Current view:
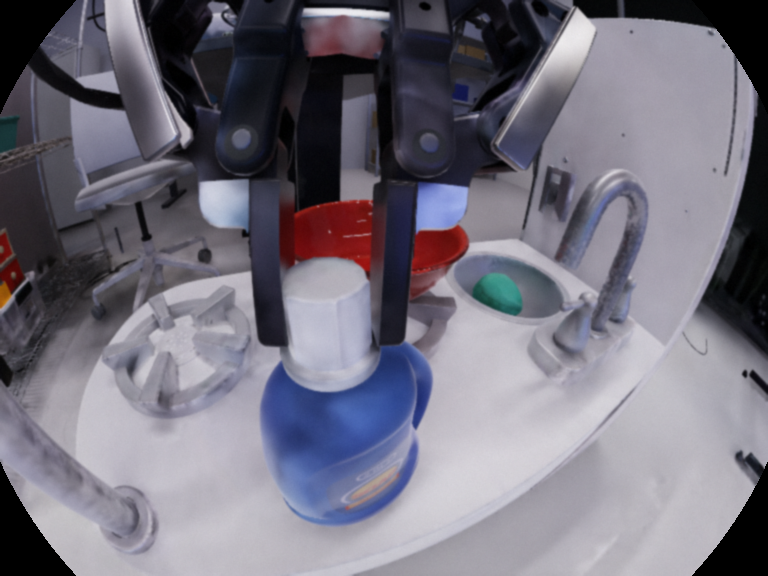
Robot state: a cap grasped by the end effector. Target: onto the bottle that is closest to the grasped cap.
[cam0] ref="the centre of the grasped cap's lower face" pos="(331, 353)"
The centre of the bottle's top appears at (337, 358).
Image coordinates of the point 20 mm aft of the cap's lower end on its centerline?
(324, 290)
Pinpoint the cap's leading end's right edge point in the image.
(379, 349)
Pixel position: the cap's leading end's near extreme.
(334, 393)
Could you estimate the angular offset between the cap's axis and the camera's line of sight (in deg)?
44.5°
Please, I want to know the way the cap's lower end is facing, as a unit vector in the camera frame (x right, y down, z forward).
[-0.03, 0.84, 0.54]
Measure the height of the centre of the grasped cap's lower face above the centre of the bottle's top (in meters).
0.0044 m
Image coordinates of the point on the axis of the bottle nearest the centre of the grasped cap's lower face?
(336, 347)
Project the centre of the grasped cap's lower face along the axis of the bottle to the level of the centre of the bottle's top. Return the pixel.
(332, 364)
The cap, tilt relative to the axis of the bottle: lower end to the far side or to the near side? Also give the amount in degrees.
0.0°
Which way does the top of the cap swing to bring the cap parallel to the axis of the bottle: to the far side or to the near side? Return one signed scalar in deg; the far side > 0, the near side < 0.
0.0
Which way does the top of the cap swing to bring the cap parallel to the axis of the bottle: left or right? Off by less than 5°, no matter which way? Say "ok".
ok
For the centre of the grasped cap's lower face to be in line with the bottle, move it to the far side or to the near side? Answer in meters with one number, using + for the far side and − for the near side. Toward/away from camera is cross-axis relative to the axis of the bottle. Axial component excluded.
0.0021
